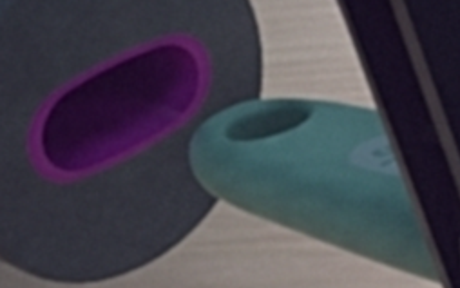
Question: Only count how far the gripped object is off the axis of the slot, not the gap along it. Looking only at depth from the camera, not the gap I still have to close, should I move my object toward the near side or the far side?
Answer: Toward the near side.
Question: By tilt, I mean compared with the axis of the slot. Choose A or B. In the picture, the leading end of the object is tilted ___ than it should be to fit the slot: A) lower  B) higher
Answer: A
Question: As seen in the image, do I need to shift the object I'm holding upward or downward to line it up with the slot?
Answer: downward
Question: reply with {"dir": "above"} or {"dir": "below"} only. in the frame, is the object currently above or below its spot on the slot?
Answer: {"dir": "above"}
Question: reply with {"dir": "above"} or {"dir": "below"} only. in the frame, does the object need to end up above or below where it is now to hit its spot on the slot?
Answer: {"dir": "below"}
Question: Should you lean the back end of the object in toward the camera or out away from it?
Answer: away
